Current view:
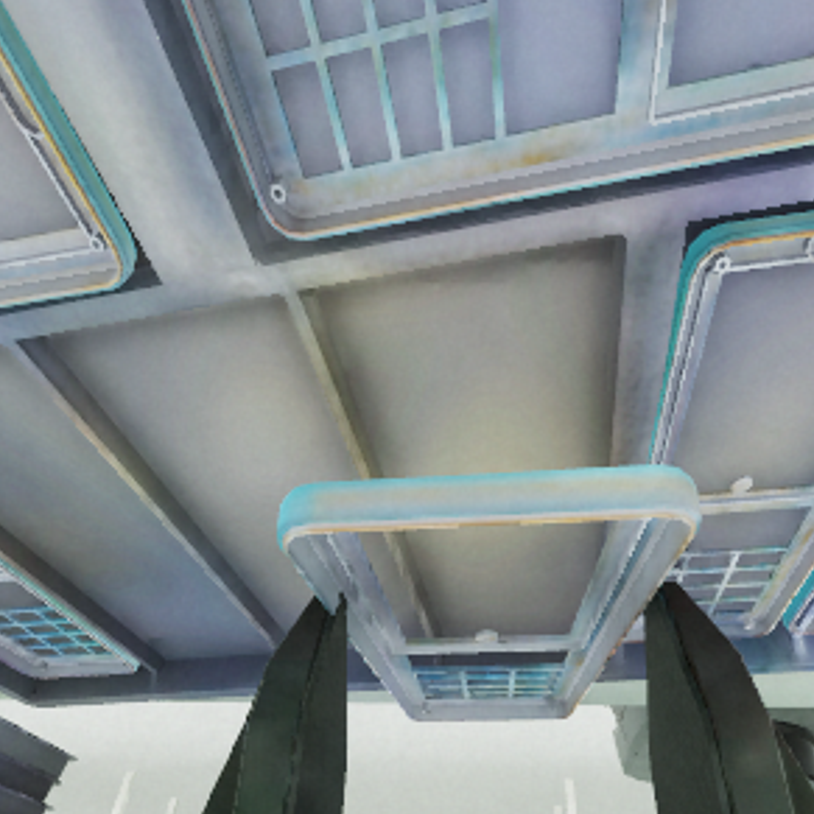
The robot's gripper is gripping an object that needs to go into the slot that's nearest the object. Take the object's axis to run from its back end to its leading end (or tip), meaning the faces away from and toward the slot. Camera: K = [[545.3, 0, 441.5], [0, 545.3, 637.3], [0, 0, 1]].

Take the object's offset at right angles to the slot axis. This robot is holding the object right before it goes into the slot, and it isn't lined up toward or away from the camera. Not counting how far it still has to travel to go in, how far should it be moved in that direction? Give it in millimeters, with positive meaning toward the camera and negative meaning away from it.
-5.6 mm

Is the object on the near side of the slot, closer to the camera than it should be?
Yes

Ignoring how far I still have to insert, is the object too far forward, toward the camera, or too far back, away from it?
It's too far forward.

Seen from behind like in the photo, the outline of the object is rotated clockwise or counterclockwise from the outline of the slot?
clockwise

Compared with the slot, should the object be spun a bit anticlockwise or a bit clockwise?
anticlockwise

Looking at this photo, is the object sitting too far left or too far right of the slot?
It's sitting too far left.

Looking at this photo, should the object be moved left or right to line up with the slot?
It should be moved right.

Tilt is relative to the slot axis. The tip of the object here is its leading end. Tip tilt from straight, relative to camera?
13° toward the camera.

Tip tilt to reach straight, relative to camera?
13° away from the camera.
